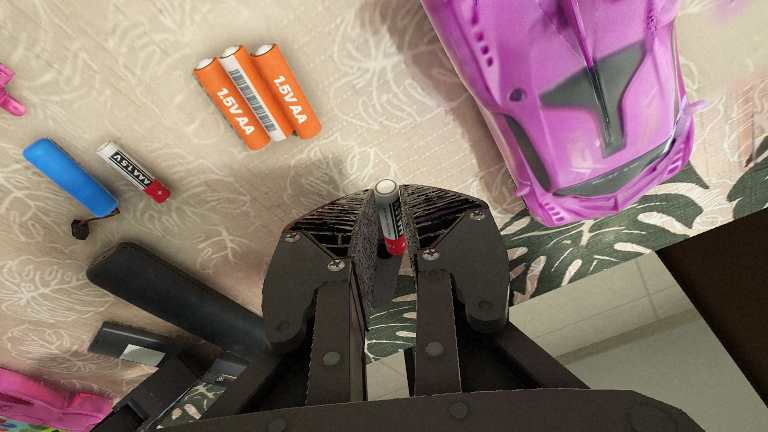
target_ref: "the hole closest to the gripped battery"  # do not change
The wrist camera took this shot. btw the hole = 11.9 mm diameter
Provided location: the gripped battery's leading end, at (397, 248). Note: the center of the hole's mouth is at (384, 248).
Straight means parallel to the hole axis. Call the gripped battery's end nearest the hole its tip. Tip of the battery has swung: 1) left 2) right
2
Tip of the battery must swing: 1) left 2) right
1
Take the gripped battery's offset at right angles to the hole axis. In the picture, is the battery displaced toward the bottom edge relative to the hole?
Yes
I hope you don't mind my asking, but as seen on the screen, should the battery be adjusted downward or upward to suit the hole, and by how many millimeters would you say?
Upward, 2.8 mm
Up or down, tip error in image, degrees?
Down 28°
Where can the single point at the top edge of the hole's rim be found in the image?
(384, 238)
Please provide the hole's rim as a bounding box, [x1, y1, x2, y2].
[374, 238, 395, 259]
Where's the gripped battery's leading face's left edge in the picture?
(387, 248)
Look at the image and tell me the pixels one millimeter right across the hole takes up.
1.8
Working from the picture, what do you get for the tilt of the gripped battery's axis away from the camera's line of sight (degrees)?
36
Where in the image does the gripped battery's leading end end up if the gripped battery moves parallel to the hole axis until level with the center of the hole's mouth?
(393, 253)
